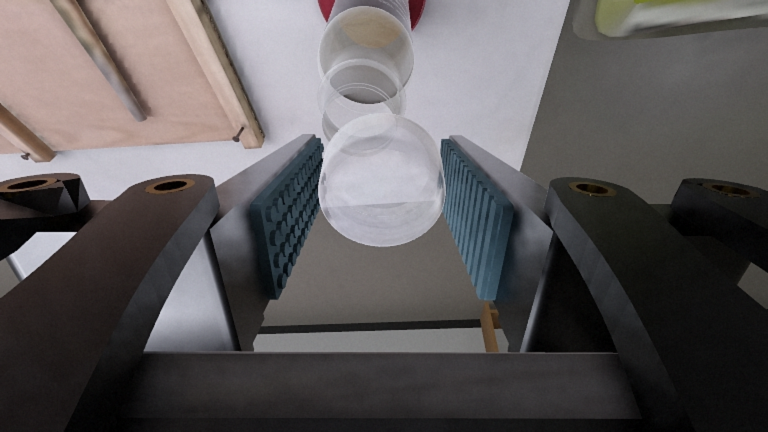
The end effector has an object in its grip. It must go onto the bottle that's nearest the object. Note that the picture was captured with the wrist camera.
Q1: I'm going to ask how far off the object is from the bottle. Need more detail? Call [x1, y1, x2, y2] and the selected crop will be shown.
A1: [330, 30, 570, 270]
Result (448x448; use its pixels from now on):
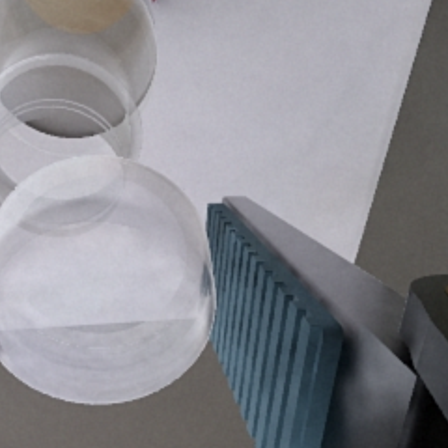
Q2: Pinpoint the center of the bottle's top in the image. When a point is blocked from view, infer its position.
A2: x=55, y=175
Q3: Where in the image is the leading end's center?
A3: x=98, y=261
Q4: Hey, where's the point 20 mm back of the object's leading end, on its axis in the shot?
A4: x=96, y=319
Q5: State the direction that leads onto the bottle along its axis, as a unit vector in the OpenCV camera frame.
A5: [0.01, -0.77, 0.64]
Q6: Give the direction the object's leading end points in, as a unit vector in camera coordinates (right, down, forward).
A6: [0.01, -0.59, 0.80]
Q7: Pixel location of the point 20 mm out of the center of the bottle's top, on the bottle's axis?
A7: x=49, y=229
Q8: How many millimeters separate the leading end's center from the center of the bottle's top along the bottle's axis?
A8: 33.4 mm
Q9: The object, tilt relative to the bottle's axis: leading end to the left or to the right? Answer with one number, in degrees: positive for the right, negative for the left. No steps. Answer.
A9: 1
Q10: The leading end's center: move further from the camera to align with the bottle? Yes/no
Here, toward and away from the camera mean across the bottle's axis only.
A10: Yes
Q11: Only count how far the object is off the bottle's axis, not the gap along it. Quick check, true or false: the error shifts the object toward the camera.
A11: True
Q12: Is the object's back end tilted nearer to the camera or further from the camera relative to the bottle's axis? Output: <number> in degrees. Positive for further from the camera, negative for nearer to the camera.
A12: -14
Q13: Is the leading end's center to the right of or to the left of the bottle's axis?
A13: Right
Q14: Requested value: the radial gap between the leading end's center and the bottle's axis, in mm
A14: 11.0 mm
